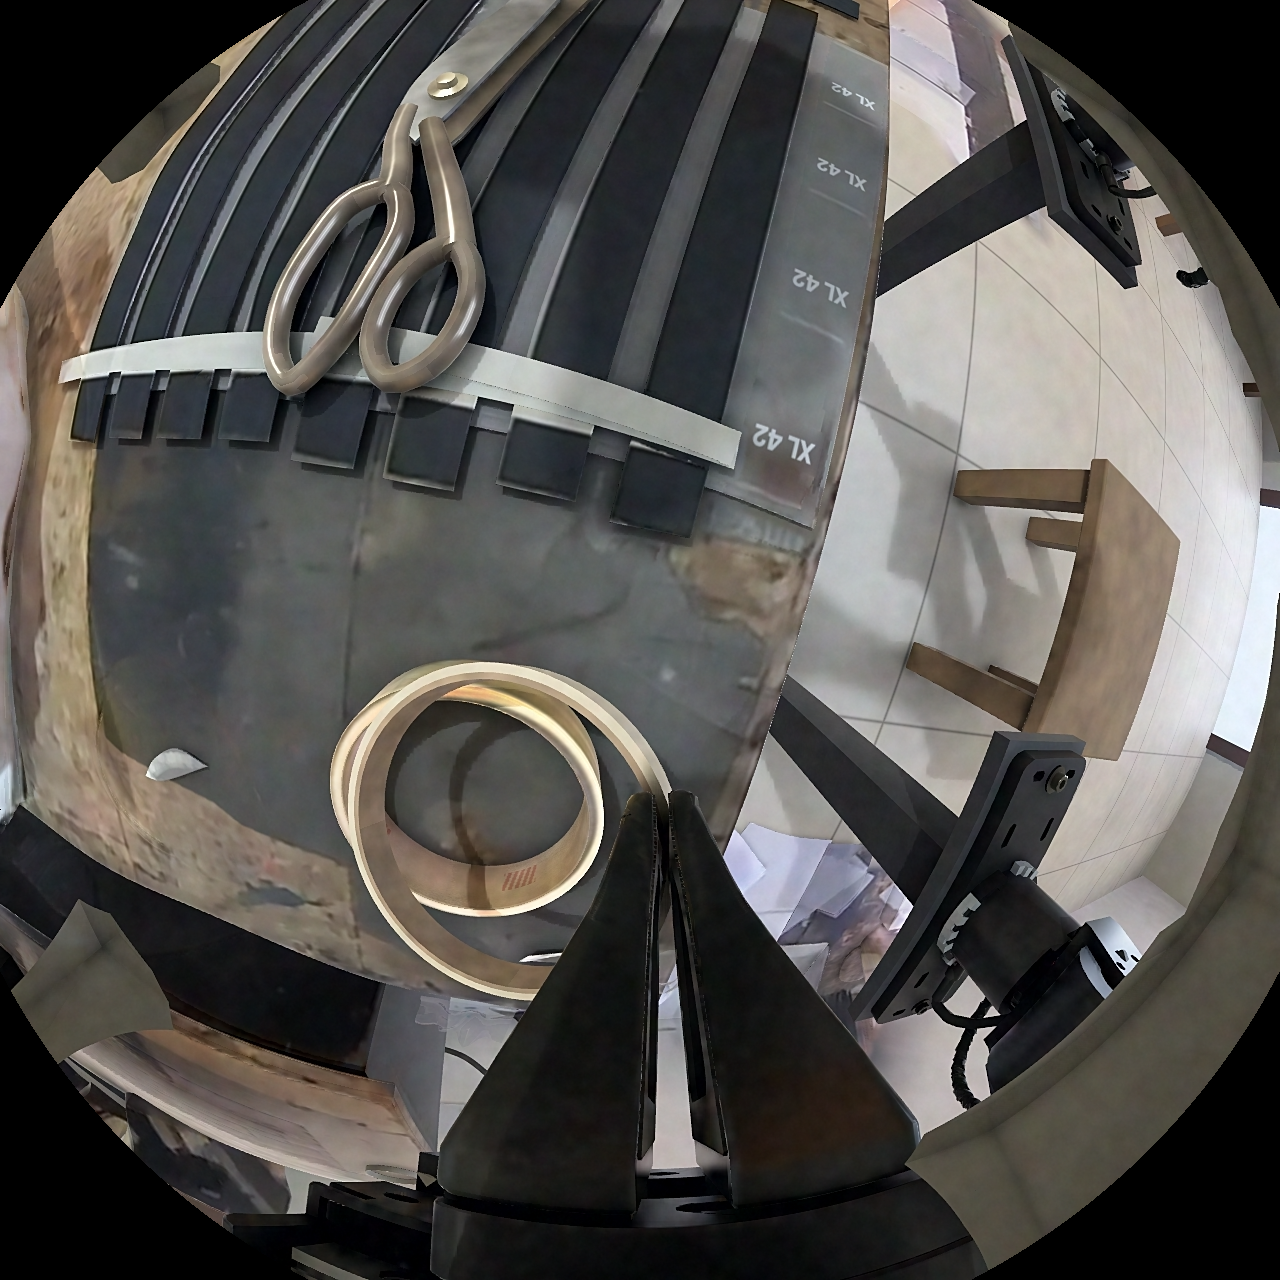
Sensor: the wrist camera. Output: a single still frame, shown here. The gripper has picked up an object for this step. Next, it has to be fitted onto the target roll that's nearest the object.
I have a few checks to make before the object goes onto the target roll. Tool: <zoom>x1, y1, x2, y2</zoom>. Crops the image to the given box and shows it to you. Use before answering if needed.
<zoom>140, 420, 860, 1140</zoom>
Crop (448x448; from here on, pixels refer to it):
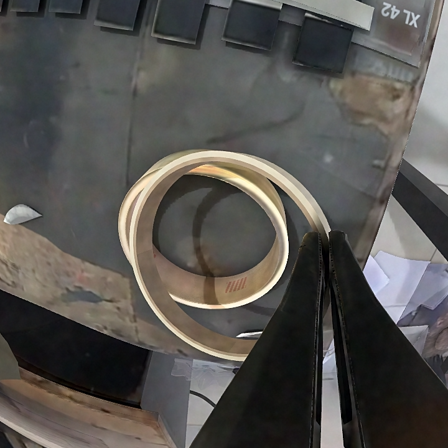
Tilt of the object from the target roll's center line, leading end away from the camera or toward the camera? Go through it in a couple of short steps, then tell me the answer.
Leading end at x=229, y=257
10 mm back along its center line: x=219, y=264
If it were straight, that would be at x=227, y=272
The difference has a component of 4.4 px toward the camera
At about 1.95 px/mm, that's 4.4 / 1.95 = 2.3 mm
Its rear end leans asin(2.3 / 10) = 13° that way, so its leading end points away from the camera
Answer: away
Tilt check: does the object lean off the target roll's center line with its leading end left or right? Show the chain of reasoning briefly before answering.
Leading end at x=229, y=257
10 mm back along its center line: x=219, y=264
If it were straight, that would be at x=227, y=272
The difference has a component of 9.4 px left
At about 2.62 px/mm, that's 9.4 / 2.62 = 3.6 mm
Its rear end leans asin(3.6 / 10) = 21° that way, so its leading end points right
Answer: right
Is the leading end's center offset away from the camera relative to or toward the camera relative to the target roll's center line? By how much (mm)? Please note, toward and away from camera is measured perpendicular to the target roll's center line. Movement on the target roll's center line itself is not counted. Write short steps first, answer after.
Leading end at x=229, y=257, target roll at x=199, y=248
Gap along the axis ≈ 25.3 mm
Pushed straight on, it lands at x=234, y=226
Its miss has a component of 31.3 px toward the camera
Scale that way ≈ 1.64 px/mm
Offset = 31.3 / 1.64 = 19.1 mm
Answer: toward, 19.1 mm
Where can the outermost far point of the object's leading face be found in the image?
x=202, y=332
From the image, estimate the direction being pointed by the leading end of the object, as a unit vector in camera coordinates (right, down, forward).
[0.14, 0.08, 0.99]
